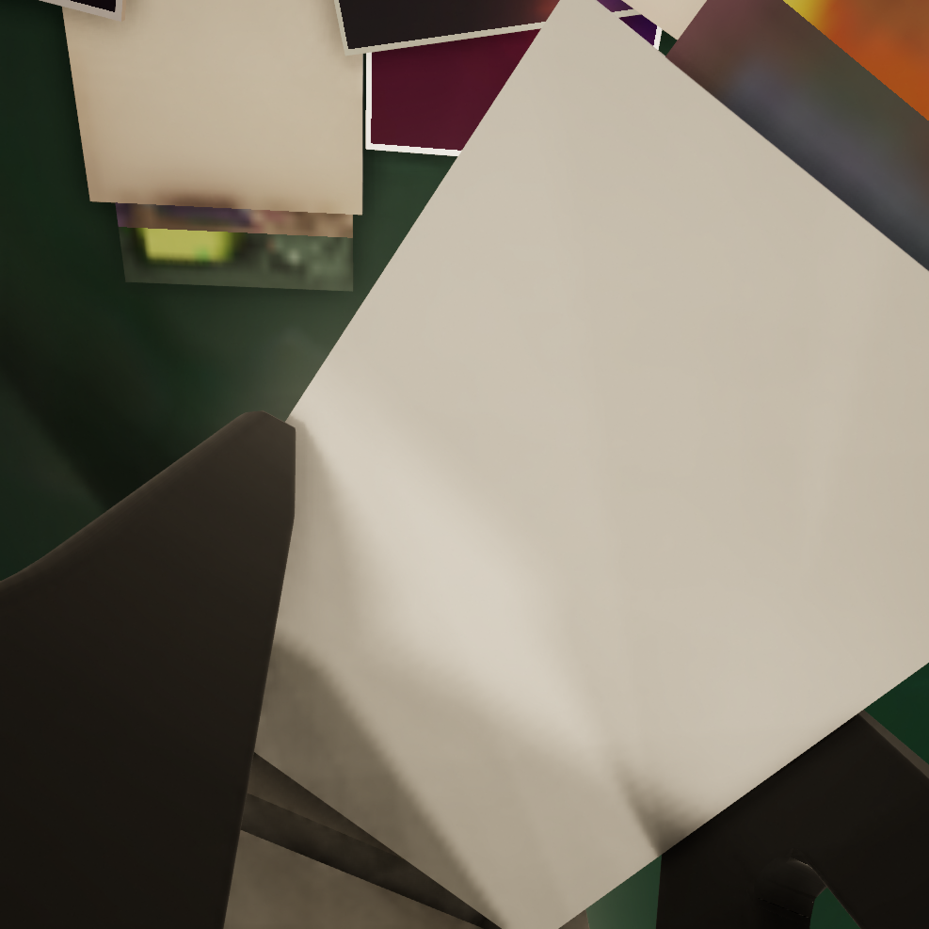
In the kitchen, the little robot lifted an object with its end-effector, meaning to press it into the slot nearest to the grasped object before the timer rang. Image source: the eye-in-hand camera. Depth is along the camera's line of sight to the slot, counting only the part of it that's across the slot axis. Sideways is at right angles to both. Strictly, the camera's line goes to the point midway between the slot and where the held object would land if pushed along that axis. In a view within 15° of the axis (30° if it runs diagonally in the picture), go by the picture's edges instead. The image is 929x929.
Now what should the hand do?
Tilt the object's back end 8° away from the camera, pivoting on its leading end. Roll it 17° counterclockwise, as seen from its back end. Move the object 3 mm right and 7 mm away from the camera. Then guide it straight in.
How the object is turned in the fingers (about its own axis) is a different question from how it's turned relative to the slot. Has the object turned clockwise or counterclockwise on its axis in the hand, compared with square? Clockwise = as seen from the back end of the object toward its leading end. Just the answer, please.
clockwise
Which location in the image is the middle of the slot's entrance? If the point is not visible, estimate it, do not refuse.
[328, 845]
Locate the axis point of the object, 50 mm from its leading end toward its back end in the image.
[725, 406]
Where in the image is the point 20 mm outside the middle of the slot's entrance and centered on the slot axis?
[447, 725]
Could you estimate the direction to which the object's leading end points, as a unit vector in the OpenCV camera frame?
[-0.57, 0.68, 0.46]
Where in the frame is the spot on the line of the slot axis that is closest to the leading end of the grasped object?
[390, 783]
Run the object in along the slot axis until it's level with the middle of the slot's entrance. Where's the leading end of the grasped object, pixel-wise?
[273, 864]
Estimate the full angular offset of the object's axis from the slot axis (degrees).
8°
